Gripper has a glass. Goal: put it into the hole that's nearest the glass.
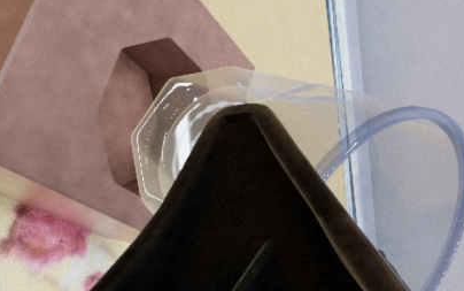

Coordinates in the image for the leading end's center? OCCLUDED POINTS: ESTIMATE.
(204, 146)
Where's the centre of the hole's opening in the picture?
(163, 123)
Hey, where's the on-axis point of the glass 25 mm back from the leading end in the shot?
(253, 175)
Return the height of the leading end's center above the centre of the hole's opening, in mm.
25.0
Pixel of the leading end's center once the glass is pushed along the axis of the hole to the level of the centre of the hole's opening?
(142, 140)
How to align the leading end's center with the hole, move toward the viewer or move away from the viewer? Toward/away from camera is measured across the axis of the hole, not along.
away
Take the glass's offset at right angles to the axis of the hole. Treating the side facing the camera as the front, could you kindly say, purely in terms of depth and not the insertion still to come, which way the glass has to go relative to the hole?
Toward the back
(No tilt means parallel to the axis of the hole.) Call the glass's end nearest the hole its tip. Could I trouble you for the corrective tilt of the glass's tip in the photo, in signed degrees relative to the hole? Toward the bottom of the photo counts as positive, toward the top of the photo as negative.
+15°
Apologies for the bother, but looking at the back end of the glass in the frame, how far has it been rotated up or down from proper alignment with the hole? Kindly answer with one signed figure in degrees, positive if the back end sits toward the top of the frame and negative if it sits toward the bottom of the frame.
-15°
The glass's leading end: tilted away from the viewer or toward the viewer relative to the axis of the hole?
away
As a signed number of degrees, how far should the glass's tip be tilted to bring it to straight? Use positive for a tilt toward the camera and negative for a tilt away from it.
+18°
